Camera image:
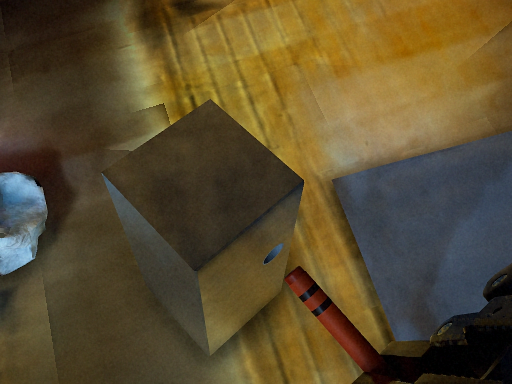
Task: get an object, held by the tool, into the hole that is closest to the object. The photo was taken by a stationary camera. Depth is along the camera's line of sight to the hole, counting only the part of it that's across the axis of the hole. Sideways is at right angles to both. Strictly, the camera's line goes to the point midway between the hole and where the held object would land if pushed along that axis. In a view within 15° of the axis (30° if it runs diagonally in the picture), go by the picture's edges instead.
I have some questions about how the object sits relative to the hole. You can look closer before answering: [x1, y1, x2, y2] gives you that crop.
[250, 230, 390, 370]
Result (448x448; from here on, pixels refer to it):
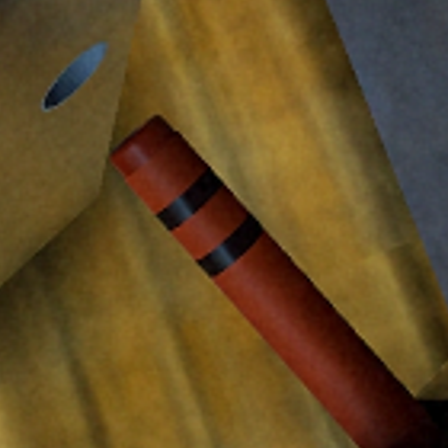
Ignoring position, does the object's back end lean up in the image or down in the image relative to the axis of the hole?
Down
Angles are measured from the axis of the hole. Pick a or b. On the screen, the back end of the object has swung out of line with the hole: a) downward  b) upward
a
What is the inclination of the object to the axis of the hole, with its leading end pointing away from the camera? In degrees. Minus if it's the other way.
-15
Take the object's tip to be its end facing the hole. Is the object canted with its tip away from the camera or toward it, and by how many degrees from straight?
Tip toward the camera, 15°
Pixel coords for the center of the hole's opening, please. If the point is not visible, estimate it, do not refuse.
(74,76)
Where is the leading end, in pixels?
(132,134)
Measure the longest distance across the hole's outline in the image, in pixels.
84 px
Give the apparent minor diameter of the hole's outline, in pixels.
21 px
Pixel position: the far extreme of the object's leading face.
(131,132)
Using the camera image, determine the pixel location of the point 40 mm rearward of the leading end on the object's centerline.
(384,420)
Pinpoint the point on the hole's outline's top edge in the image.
(103,46)
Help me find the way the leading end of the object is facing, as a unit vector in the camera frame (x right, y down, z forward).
[-0.66, -0.74, 0.11]
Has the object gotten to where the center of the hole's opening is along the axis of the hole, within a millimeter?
No
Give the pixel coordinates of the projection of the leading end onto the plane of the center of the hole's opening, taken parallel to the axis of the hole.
(73,77)
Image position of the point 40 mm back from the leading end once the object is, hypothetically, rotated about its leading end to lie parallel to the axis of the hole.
(417,409)
